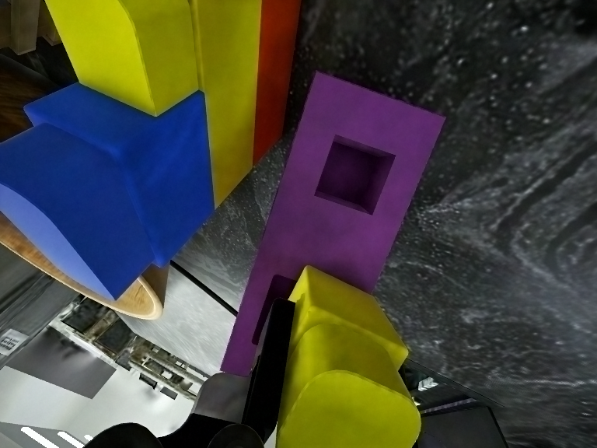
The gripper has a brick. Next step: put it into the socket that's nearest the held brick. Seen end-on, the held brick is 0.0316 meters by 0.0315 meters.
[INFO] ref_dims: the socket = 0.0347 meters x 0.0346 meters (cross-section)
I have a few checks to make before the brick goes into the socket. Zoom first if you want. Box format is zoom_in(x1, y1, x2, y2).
zoom_in(120, 78, 490, 448)
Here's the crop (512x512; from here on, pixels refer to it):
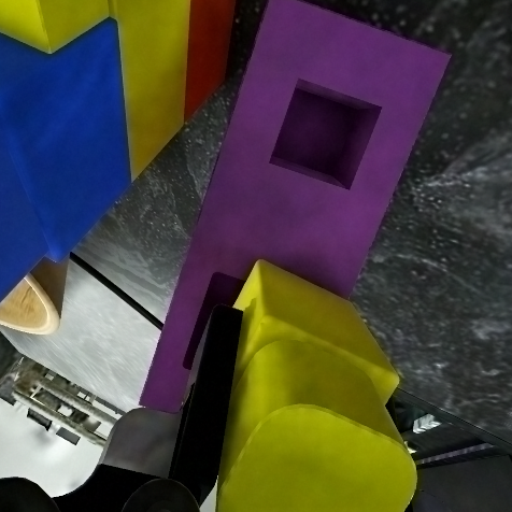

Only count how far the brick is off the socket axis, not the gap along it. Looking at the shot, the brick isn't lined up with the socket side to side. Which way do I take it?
Left

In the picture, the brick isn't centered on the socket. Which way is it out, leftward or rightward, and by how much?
Rightward, 9.9 mm

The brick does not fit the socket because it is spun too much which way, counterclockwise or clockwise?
clockwise

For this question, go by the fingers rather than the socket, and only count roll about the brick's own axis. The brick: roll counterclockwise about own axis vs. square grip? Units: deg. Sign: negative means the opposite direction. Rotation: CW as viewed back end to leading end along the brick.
-6

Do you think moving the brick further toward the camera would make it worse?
Yes

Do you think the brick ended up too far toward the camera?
Yes

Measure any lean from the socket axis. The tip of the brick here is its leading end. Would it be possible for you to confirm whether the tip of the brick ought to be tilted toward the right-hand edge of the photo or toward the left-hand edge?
It ought to be tilted toward the right-hand edge.

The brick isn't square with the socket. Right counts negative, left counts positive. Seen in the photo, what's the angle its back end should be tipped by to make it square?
2°

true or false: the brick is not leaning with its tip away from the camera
false

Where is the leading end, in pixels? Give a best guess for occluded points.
(281, 325)

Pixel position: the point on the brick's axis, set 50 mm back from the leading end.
(308, 457)

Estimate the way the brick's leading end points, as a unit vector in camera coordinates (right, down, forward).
[-0.01, -0.16, 0.99]

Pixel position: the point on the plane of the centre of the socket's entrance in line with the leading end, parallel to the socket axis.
(281, 318)

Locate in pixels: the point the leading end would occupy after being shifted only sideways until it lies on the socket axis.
(249, 345)

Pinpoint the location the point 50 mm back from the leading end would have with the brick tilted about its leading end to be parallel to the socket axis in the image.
(297, 467)
